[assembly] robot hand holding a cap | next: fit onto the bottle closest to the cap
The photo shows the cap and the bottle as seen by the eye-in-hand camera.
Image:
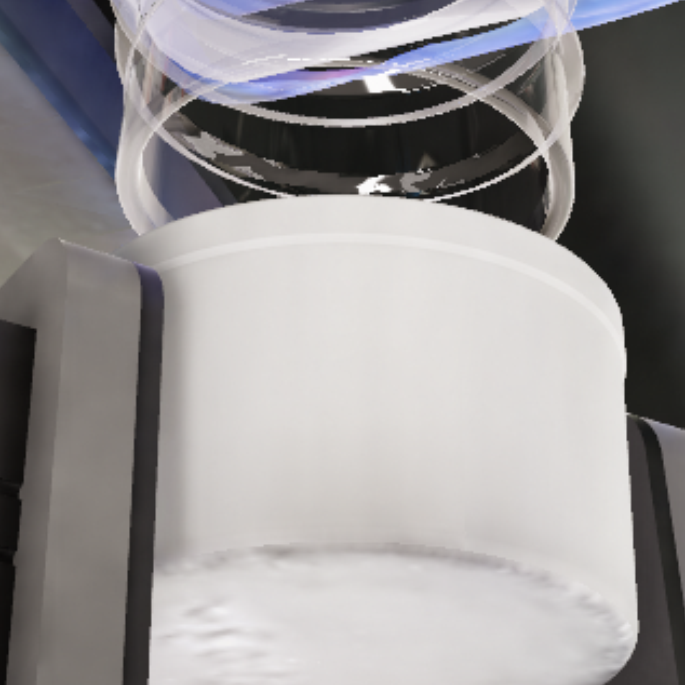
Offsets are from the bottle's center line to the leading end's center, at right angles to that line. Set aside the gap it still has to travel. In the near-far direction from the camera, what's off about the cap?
It's too far from the camera.
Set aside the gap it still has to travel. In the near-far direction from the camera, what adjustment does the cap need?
Move it nearer the camera.
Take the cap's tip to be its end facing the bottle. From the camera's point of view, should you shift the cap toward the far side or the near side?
The near side
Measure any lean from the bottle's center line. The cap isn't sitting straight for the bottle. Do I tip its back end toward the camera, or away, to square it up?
Toward
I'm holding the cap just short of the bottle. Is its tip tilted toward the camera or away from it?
Toward the camera.
